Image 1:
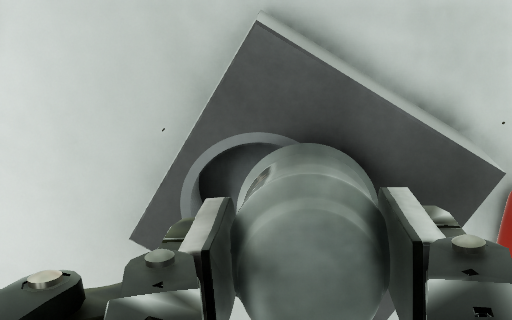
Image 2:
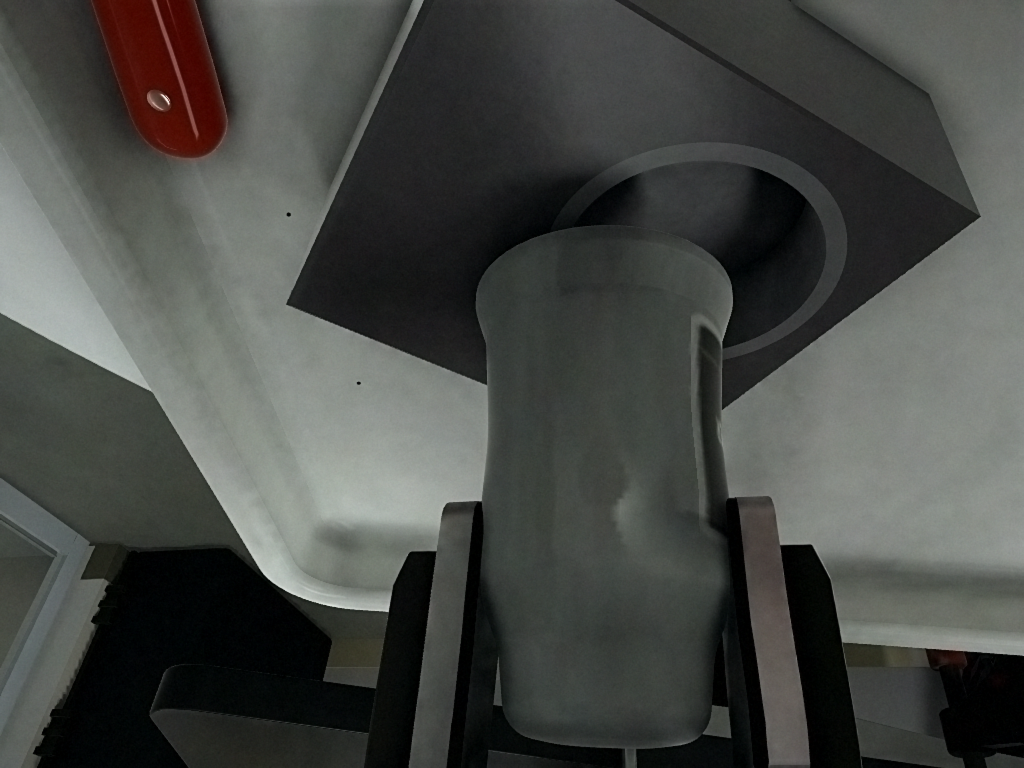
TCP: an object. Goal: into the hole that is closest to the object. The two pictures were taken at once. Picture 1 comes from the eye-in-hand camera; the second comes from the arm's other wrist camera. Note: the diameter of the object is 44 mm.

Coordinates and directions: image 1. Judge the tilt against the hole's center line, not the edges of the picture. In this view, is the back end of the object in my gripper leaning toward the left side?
Yes
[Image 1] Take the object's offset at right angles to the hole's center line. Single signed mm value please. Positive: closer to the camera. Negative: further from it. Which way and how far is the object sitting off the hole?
1.5
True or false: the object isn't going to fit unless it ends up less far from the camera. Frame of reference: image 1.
False
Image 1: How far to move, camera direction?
1.5 mm away from the camera.
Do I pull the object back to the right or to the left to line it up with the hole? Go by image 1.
left
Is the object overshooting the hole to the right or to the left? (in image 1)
right
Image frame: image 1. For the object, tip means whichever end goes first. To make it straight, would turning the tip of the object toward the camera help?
Yes
